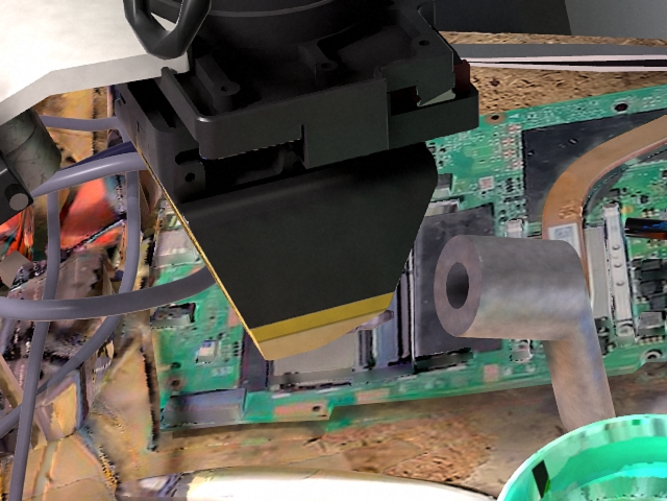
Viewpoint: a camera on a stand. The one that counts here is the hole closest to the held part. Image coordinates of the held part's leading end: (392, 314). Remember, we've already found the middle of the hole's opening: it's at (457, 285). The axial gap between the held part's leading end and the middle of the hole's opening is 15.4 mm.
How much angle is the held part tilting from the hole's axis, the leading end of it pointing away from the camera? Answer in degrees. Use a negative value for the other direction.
-5

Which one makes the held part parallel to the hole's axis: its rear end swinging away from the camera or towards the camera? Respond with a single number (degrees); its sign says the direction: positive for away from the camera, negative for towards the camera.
-5

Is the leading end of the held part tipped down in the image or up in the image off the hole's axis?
up

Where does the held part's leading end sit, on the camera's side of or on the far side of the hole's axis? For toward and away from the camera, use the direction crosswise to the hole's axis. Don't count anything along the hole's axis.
far side

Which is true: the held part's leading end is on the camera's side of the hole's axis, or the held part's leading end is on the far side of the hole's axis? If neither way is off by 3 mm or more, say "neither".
far side

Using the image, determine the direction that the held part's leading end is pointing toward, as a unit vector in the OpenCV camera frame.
[0.93, -0.11, 0.36]

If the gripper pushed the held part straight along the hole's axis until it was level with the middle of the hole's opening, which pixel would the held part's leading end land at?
(446, 316)

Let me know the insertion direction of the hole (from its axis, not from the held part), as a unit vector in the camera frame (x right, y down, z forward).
[0.90, 0.05, 0.43]

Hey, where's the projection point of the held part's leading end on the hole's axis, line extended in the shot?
(403, 283)

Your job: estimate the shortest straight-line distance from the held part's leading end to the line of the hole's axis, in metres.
0.009 m
